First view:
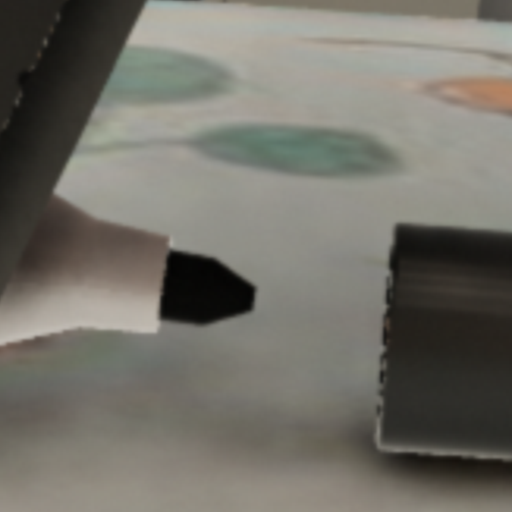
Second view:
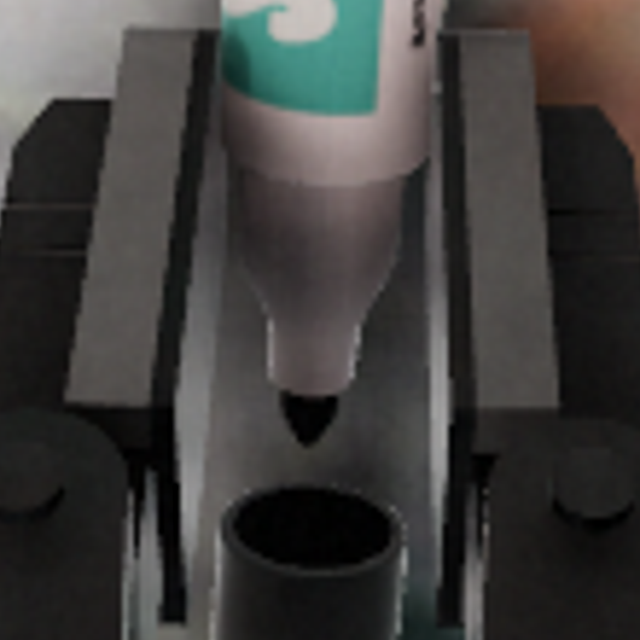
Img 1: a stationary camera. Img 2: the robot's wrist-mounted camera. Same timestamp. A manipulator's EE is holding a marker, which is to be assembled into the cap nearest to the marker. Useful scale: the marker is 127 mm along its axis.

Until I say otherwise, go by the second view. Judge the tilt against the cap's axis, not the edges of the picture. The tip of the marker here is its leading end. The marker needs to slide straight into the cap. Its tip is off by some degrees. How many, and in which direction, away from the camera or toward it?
5.2 degrees, away from the camera.
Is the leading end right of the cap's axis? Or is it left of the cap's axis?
Left
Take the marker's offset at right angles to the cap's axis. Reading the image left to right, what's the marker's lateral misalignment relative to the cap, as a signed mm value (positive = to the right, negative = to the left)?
-1 mm
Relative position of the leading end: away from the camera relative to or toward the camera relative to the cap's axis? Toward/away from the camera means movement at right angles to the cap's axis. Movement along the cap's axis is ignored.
Toward
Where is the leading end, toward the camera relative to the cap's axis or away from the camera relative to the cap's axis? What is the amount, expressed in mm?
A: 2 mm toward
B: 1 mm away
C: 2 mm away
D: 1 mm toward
A
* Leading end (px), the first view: [254, 299]
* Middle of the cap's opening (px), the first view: [384, 335]
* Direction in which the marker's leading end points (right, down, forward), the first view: [0.98, 0.16, 0.09]
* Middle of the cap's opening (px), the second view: [313, 527]
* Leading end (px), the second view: [307, 441]
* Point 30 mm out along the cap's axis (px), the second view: [339, 180]
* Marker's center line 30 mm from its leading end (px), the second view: [328, 94]
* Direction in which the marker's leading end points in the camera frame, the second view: [-0.07, 0.92, 0.38]
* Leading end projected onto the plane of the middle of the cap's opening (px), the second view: [300, 540]
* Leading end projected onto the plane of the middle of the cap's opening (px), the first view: [387, 309]
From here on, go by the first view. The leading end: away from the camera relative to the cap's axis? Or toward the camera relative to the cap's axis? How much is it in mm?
Toward, 2 mm
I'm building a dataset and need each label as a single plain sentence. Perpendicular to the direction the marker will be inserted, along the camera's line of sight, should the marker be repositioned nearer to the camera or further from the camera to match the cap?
It should be repositioned further from the camera.
